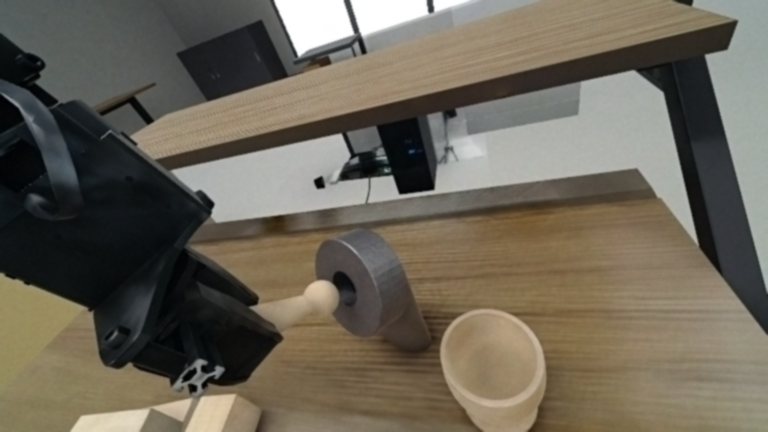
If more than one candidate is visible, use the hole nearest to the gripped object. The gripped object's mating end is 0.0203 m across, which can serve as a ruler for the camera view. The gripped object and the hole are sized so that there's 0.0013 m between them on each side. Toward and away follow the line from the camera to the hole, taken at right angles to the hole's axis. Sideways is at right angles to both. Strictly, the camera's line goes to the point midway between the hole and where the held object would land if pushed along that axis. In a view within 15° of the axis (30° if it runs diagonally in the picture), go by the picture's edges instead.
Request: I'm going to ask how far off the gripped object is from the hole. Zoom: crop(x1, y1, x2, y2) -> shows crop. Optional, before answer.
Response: crop(230, 230, 390, 390)
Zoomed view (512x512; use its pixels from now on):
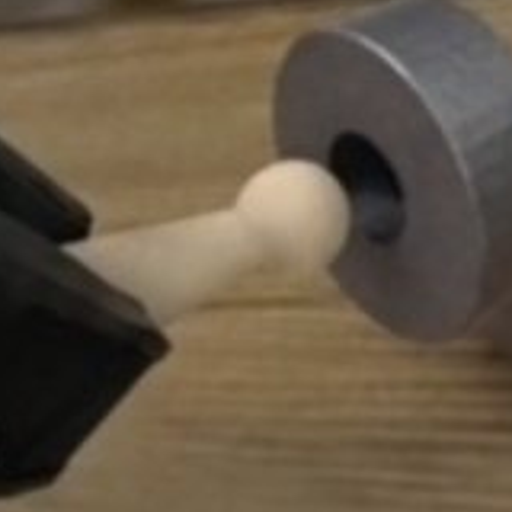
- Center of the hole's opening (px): (365, 188)
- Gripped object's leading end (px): (341, 197)
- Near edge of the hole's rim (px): (394, 173)
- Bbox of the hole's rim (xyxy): [329, 131, 405, 245]
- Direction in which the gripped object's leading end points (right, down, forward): [0.77, -0.21, 0.60]
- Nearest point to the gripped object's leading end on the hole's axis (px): (342, 201)
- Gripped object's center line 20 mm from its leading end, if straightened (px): (246, 246)
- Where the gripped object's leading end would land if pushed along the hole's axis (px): (365, 185)
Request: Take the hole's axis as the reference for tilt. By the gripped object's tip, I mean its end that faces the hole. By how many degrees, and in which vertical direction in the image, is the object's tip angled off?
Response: 4° down
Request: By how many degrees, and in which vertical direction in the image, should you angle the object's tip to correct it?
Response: 4° up
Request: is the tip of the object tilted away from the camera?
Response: no
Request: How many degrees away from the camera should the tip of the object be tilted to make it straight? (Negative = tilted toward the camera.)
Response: 4°
